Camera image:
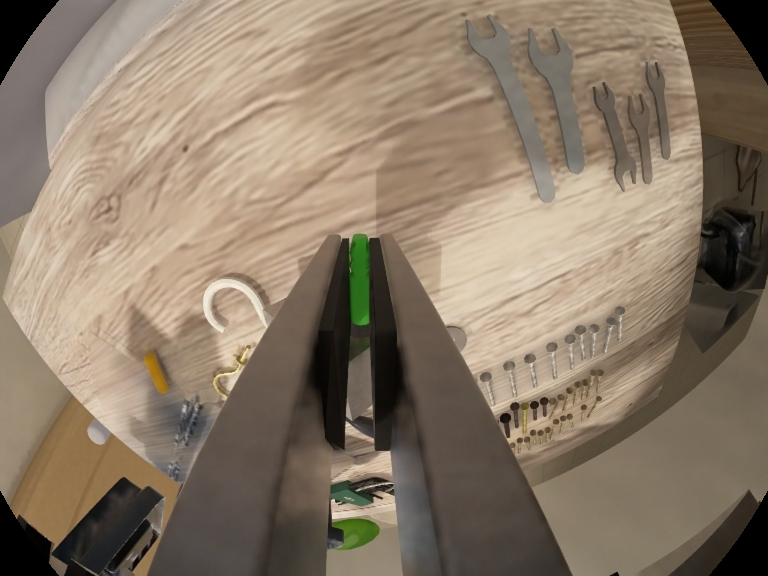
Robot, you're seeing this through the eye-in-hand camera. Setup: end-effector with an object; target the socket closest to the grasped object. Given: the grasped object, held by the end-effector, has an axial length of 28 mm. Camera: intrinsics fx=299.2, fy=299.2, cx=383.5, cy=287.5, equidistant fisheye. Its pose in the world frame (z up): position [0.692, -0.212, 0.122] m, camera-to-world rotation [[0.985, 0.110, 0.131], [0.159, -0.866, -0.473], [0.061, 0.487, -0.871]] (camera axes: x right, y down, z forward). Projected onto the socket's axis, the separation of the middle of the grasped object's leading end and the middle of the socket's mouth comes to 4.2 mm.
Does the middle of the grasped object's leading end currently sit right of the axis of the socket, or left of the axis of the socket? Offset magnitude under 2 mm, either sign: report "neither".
neither

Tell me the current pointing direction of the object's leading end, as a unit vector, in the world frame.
[0.13, -0.99, -0.02]

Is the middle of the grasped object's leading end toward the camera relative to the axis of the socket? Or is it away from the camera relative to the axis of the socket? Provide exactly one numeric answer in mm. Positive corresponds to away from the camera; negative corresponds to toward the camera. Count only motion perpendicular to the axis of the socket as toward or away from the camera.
0.1

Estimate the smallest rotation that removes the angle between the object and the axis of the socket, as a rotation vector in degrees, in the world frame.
[-1, 0, 4]

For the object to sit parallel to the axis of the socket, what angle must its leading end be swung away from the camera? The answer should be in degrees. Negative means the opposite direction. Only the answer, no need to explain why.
-1

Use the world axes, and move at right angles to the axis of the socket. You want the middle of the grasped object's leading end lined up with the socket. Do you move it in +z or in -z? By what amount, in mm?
0.1 mm +z

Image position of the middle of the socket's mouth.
(361, 329)

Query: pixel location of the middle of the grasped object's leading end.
(361, 319)

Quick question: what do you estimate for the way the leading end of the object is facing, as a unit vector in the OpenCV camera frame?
[-0.03, 0.87, 0.50]

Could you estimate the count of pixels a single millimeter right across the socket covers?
3.1

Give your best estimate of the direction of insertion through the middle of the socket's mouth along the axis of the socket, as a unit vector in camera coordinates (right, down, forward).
[0.05, 0.87, 0.49]

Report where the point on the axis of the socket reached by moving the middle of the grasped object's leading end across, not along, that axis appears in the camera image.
(360, 319)

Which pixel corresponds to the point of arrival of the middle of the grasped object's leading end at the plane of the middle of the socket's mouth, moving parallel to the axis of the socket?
(362, 329)
